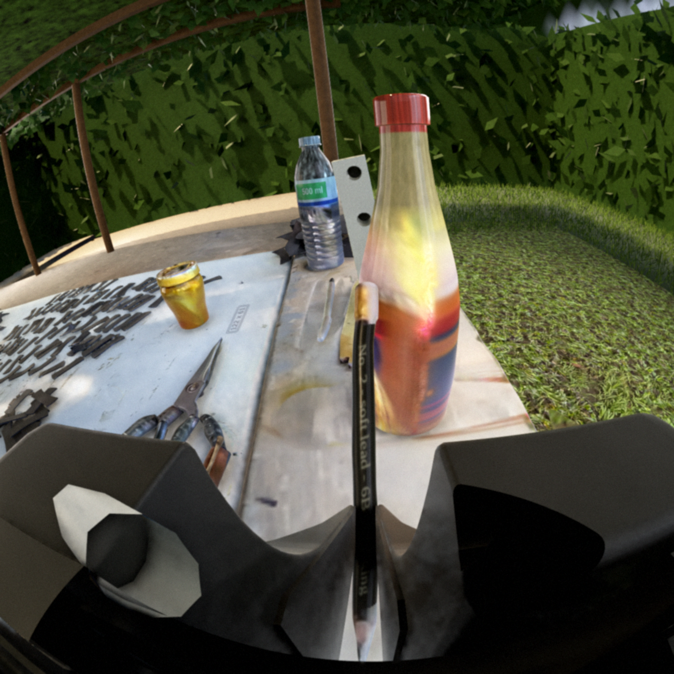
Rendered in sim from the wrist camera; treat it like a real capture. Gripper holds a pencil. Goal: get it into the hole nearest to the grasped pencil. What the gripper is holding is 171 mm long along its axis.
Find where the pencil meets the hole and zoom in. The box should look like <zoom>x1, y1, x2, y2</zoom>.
<zoom>250, 160, 450, 360</zoom>
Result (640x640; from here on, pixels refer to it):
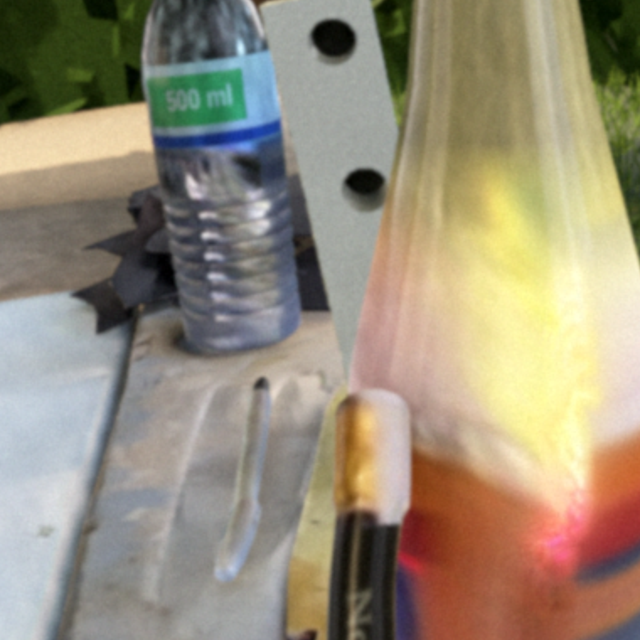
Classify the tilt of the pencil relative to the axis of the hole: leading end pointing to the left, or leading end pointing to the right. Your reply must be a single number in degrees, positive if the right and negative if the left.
-2
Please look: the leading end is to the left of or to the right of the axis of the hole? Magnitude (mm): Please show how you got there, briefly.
Leading end at (372, 409), hole at (365, 190)
Gap along the axis ≈ 159.6 mm
Pushed straight in, it lands at (364, 191)
Its miss has a component of 0.5 px to the left
Scale that way ≈ 3.38 px/mm
Offset = 0.5 / 3.38 = 0.1 mm
Answer: 0.1 mm left
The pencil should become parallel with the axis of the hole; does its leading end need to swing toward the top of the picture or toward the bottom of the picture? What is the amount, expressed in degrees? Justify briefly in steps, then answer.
Leading end at (372, 409)
30 mm back along its center line: (376, 573)
If it were straight, that would be at (374, 500)
The difference has a component of 85.4 px toward the bottom of the picture
At about 6.17 px/mm, that's 85.4 / 6.17 = 13.8 mm
Its tail end leans asin(13.8 / 30) = 27° that way, so its leading end points toward the top of the picture
Answer: 27° down
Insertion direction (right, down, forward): [0.07, -0.54, 0.84]
